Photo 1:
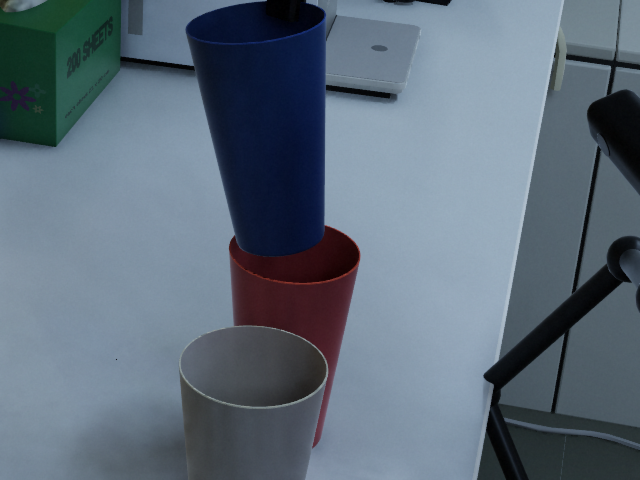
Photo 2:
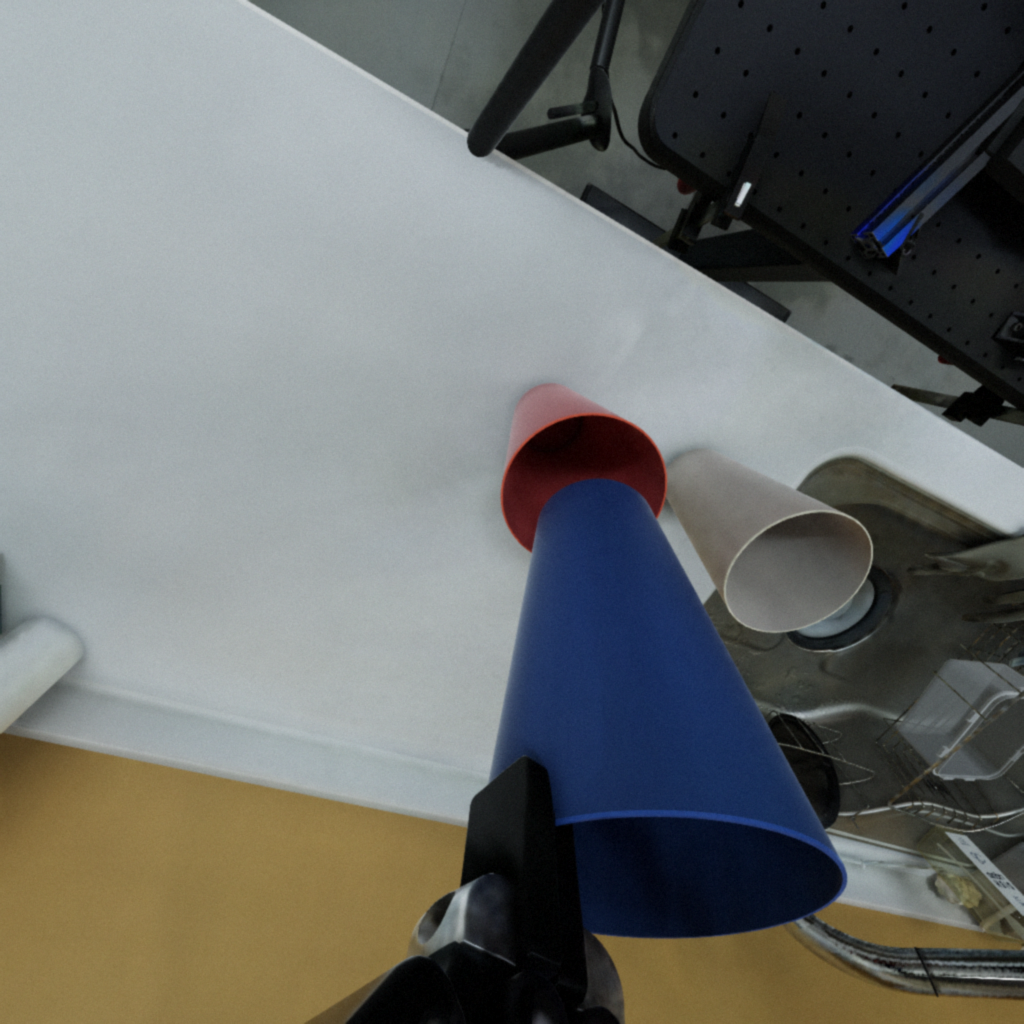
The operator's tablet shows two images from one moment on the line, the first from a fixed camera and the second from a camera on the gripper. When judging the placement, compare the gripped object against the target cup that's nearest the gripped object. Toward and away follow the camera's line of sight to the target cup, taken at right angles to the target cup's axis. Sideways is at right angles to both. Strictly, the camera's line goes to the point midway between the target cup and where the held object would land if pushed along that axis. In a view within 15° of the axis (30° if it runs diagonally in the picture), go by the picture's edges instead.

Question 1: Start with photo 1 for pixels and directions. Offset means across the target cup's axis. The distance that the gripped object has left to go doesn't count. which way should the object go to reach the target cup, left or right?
right

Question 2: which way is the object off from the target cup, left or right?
left

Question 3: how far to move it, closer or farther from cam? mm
farther, 6.7 mm

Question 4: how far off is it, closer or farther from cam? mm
closer, 6.7 mm

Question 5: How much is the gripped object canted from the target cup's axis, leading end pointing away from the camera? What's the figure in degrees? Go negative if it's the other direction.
-4

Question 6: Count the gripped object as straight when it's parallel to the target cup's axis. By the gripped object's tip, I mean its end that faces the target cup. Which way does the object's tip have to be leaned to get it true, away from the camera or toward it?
Away

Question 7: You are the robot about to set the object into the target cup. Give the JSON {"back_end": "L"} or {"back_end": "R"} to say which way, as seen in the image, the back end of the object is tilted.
{"back_end": "L"}

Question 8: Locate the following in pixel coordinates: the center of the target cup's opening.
[294, 250]

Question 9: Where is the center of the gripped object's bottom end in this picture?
[280, 239]

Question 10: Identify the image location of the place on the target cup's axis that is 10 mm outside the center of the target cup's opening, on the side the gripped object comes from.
[295, 238]

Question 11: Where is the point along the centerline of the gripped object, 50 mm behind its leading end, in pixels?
[273, 171]

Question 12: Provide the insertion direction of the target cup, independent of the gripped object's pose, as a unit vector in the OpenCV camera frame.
[-0.08, 0.88, 0.48]

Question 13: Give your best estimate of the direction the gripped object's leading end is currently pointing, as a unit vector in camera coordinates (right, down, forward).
[0.09, 0.91, 0.41]

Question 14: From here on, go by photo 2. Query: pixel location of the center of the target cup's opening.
[584, 495]

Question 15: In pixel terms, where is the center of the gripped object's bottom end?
[593, 524]

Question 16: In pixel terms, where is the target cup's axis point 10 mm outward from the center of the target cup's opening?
[587, 503]

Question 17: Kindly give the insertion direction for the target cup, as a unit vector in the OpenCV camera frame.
[-0.05, -0.46, 0.89]

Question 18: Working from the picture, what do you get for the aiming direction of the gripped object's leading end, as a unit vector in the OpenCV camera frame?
[0.06, -0.58, 0.81]

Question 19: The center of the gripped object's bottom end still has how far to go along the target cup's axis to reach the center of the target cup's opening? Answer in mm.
11.9 mm

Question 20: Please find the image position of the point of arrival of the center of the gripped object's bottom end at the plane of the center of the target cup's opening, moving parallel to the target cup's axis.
[589, 514]

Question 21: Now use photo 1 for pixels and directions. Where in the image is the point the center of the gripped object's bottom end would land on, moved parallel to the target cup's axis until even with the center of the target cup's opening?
[279, 254]

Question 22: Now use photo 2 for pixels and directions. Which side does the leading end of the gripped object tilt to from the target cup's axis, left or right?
right
